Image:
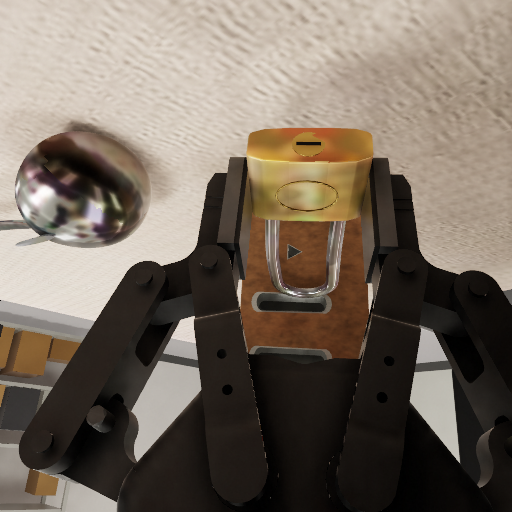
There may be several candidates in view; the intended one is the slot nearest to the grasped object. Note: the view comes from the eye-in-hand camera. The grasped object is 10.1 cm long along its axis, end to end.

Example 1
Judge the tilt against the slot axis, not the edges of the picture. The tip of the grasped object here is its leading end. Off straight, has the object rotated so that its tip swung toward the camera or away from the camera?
Toward the camera

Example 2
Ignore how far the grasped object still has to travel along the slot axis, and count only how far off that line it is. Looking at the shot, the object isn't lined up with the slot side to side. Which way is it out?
Right

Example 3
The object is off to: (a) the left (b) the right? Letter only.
b

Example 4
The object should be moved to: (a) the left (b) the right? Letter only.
a
